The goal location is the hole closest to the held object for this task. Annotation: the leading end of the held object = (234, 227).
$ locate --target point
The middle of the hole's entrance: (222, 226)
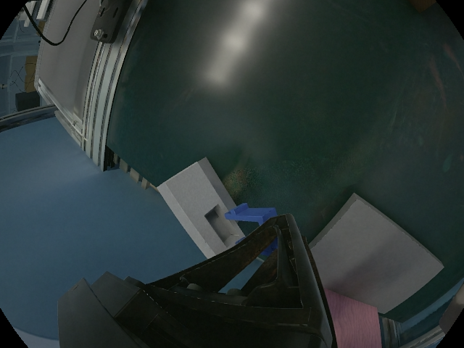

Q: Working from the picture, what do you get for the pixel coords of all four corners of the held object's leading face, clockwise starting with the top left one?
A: (223, 214), (234, 208), (245, 240), (235, 247)
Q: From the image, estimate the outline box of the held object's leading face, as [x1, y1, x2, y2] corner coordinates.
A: [223, 208, 245, 247]
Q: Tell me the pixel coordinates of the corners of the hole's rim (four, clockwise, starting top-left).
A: (203, 215), (218, 203), (239, 235), (227, 247)
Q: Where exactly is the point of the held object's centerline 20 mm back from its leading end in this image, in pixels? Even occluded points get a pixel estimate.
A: (251, 230)
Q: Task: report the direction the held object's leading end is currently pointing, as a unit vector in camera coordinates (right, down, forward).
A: [-0.57, 0.15, 0.81]
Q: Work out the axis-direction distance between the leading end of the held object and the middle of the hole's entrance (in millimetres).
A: 1.5 mm
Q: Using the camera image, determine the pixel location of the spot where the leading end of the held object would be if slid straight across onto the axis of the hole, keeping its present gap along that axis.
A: (223, 226)
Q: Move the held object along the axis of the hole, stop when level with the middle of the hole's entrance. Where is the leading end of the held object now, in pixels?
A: (233, 227)
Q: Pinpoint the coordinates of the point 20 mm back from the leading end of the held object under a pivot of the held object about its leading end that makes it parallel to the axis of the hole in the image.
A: (251, 228)
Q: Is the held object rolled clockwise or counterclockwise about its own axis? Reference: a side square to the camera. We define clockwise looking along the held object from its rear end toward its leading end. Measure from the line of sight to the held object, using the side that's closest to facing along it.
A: Counterclockwise
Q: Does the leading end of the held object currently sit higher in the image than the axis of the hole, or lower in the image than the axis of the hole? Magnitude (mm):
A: Lower, 1.1 mm
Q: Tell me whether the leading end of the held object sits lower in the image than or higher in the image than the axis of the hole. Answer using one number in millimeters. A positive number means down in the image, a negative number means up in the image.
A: 1.1
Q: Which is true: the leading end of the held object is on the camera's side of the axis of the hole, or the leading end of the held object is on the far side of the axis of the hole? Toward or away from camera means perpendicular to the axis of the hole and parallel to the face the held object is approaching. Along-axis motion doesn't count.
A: Far side
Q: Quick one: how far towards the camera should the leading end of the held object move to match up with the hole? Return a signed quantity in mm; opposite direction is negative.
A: 10.9
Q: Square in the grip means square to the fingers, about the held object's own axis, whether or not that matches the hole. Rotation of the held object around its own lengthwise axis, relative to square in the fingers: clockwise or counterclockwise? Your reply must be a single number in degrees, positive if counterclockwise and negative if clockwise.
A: -13
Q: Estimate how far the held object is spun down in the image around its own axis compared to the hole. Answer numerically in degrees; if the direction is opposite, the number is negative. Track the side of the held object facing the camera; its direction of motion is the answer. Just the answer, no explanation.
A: -13
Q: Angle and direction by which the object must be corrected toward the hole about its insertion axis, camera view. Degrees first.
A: 13° counterclockwise
